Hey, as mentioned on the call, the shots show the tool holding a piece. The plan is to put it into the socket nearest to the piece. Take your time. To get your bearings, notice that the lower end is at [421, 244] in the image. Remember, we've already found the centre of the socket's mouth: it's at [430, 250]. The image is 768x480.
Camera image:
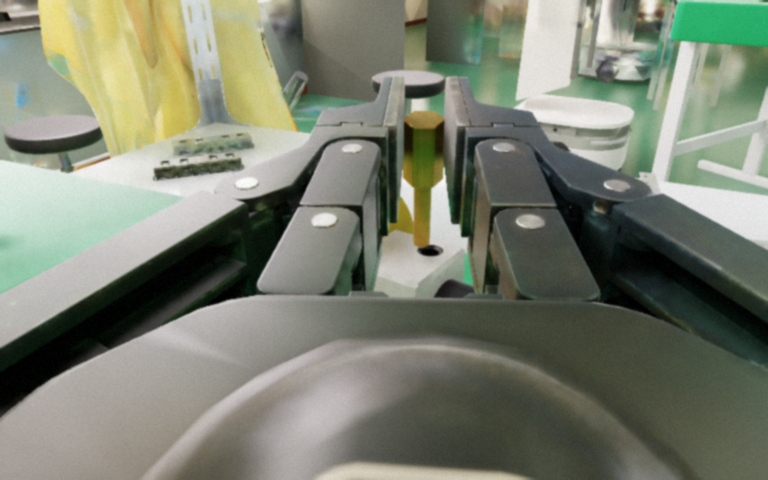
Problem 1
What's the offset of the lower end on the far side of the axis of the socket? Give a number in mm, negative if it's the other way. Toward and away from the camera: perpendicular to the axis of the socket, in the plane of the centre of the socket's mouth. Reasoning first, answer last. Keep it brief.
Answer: Lower end at [421, 244], socket at [430, 250]
Gap along the axis ≈ 3.4 mm
Pushed straight in, it lands at [421, 254]
Its miss has a component of 4.0 px to the near side
Scale that way ≈ 1.5 px/mm
Offset = 4.0 / 1.5 = 2.7 mm
So: -2.7
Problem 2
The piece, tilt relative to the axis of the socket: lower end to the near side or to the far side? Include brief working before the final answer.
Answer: Lower end at [421, 244]
30 mm back along its center line: [423, 156]
If it were straight, that would be at [423, 148]
The difference has a component of 6.3 px to the near side
At about 1.12 px/mm, that's 6.3 / 1.12 = 5.6 mm
Its upper end leans asin(5.6 / 30) = 11° that way, so its lower end points to the far side
So: far side
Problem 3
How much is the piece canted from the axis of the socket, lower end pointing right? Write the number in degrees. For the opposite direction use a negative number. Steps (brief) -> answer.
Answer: Lower end at [421, 244]
30 mm back along its center line: [423, 156]
If it were straight, that would be at [423, 148]
The difference has a component of 0.8 px right
At about 3.65 px/mm, that's 0.8 / 3.65 = 0.2 mm
Its upper end leans asin(0.2 / 30) = 0° that way
So: 0
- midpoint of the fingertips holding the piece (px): [424, 114]
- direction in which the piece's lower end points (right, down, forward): [0.02, 0.80, 0.60]
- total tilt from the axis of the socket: 11°
